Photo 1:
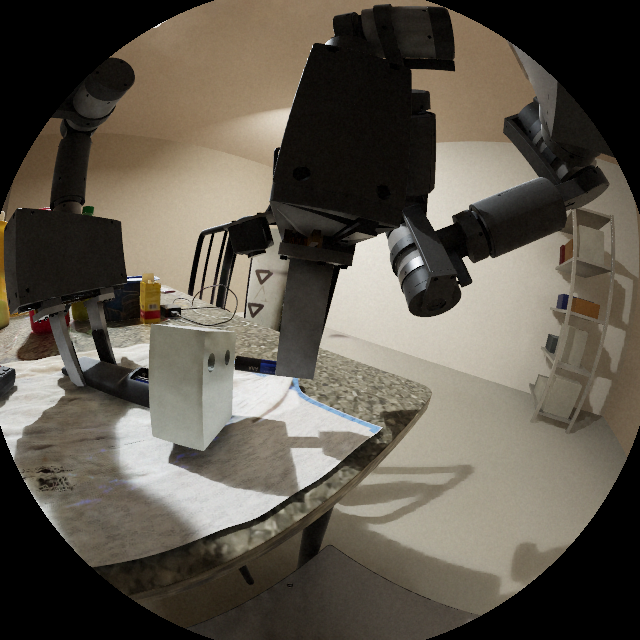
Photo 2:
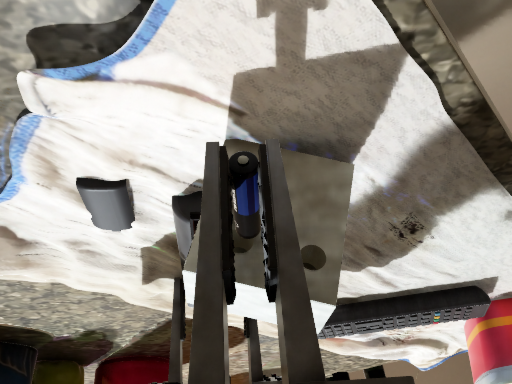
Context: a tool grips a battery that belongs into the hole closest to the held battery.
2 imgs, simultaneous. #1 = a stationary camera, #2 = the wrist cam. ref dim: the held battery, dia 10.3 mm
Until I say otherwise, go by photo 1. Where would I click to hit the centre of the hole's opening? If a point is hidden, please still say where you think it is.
(227, 357)
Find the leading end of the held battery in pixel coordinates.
(235, 362)
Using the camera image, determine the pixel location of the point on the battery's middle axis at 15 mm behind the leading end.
(256, 365)
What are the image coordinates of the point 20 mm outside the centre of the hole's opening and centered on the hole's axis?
(254, 360)
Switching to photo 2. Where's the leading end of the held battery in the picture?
(248, 229)
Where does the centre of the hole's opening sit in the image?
(239, 240)
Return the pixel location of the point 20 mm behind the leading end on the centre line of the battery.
(246, 201)
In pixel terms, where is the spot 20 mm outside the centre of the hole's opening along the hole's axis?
(242, 217)
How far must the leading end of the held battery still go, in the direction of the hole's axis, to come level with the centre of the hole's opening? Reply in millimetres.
7 mm
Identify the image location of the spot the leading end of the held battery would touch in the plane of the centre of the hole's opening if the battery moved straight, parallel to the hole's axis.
(247, 236)
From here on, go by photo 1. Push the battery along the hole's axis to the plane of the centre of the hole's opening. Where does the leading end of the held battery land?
(226, 361)
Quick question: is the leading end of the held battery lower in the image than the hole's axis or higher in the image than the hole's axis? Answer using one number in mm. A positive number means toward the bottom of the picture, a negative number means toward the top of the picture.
3
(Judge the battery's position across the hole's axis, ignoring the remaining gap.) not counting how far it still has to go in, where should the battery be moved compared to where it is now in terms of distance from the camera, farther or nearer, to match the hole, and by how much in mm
farther, 2 mm
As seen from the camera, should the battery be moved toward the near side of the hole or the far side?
far
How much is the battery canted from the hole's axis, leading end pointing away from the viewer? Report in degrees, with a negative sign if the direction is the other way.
-7
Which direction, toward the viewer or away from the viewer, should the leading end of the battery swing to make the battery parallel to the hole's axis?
away
